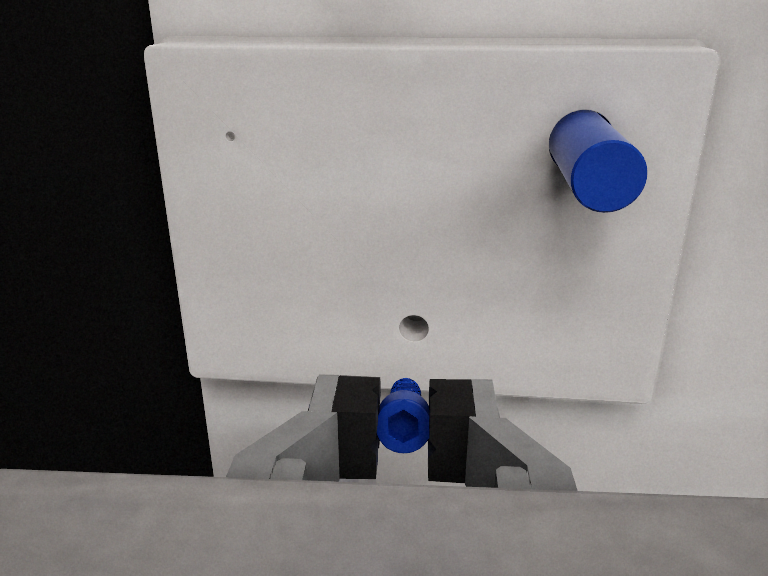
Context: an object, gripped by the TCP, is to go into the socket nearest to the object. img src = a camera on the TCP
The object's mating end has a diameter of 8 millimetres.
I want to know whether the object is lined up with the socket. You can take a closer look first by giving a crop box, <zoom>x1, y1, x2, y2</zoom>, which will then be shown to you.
<zoom>260, 270, 540, 550</zoom>
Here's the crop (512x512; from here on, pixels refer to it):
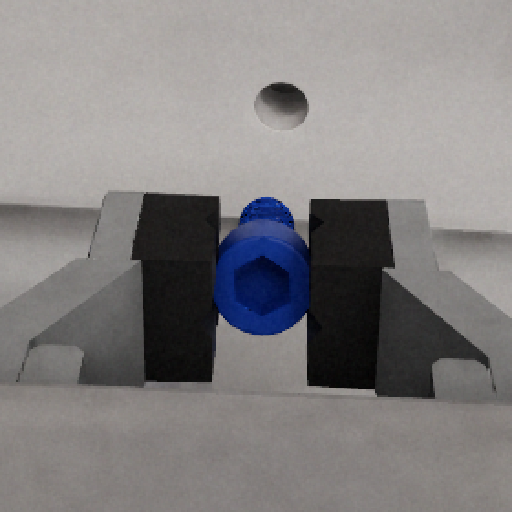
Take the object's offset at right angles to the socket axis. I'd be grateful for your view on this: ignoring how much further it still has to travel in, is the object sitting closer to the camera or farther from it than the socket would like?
farther
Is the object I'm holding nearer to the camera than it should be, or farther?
It's farther than it should be.
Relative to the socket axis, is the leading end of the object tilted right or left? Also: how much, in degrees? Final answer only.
Left, 1°
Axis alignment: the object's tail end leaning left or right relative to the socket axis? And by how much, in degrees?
Right, 1°
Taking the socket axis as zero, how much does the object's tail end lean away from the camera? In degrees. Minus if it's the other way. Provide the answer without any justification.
-18
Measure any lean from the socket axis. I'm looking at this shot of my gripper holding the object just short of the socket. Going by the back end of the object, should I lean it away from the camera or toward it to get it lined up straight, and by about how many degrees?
Away from the camera, 18°
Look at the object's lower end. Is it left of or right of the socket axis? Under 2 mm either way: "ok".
ok
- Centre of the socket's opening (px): [281, 107]
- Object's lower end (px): [266, 224]
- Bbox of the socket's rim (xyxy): [255, 83, 307, 130]
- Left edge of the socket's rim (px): [254, 103]
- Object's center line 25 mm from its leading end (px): [262, 278]
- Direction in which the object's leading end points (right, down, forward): [0.05, -0.11, 0.99]
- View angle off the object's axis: 15°
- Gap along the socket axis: 33.2 mm
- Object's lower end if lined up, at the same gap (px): [265, 214]
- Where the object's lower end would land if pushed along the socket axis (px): [282, 116]
